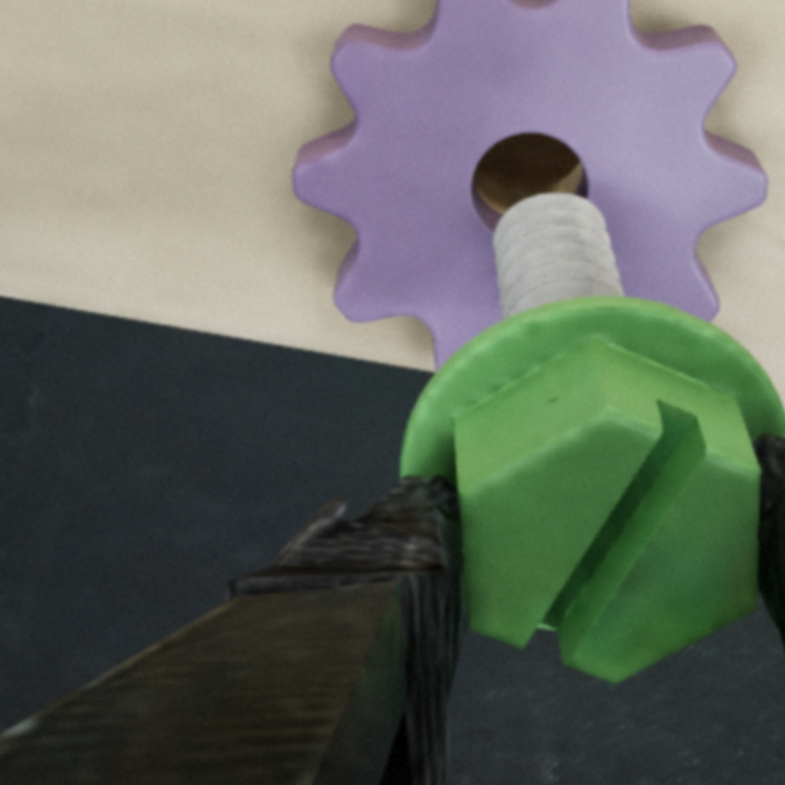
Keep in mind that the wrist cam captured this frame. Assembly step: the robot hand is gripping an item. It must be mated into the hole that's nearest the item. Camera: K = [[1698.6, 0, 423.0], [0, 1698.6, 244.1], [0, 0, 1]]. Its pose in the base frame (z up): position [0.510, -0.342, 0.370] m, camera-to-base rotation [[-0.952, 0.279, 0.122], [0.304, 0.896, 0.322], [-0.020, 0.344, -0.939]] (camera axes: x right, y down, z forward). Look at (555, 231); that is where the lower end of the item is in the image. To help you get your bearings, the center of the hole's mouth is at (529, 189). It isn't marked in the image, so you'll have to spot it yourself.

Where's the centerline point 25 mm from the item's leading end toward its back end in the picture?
(577, 342)
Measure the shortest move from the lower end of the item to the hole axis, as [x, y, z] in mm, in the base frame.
[1.6, -4.3, 0.0]
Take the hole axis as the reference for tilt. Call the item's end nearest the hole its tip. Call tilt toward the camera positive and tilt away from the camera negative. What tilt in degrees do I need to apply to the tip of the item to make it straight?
-7°
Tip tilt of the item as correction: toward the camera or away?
As correction, the tip should be tilted 7° away from the camera.
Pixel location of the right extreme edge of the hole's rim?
(587, 180)
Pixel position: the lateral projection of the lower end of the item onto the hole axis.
(530, 200)
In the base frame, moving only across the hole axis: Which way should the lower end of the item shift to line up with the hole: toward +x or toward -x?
+x
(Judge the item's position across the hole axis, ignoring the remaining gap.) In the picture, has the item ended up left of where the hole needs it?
No
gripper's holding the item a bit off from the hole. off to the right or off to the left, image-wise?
to the right
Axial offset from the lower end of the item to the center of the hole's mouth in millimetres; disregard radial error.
4 mm
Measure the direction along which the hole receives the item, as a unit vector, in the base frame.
[0.00, 0.00, -1.00]
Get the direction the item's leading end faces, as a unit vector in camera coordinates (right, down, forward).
[-0.02, -0.45, 0.89]
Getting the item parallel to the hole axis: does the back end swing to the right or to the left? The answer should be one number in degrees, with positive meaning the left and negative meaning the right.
1
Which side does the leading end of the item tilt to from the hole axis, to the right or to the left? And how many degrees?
1° left
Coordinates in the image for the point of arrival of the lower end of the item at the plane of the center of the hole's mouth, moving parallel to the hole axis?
(553, 219)
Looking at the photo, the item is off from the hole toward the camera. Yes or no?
No
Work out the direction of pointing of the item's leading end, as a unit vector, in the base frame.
[0.00, -0.12, -0.99]
